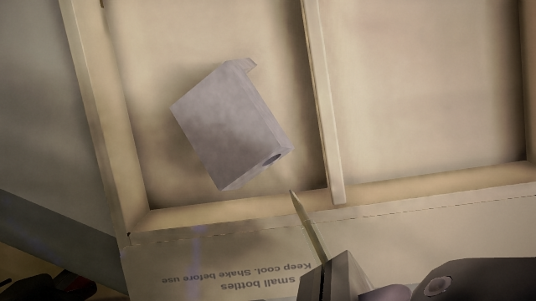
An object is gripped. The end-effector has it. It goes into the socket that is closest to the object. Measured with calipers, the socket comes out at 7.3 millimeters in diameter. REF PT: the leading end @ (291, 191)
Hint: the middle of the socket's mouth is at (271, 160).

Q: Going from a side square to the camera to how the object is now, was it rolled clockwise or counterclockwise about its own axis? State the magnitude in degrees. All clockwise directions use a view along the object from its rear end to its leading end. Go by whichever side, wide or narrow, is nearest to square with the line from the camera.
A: Can't tell exactly from this view: probably between 0° and 31° counterclockwise. A closer look or another angle would help.
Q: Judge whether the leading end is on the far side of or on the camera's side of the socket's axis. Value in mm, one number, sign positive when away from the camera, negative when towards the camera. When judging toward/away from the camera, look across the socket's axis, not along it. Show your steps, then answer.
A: Leading end at (291, 191), socket at (271, 160)
Gap along the axis ≈ 12.0 mm
Pushed straight in, it lands at (271, 160)
Its miss has a component of 0.0 px away from the camera
Scale that way ≈ 0.63 px/mm
Offset = 0.0 / 0.63 = 0.0 mm
=> 0.0
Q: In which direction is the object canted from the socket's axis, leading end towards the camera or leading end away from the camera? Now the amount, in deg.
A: 27° away
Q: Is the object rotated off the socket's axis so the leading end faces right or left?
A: right
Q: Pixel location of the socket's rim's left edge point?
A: (262, 166)
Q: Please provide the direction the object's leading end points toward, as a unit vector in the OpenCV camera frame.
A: [-0.33, -0.70, 0.64]
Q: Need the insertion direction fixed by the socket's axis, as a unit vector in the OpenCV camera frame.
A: [-0.52, -0.82, 0.23]
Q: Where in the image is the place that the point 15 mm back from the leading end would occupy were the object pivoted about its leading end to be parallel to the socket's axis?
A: (317, 231)
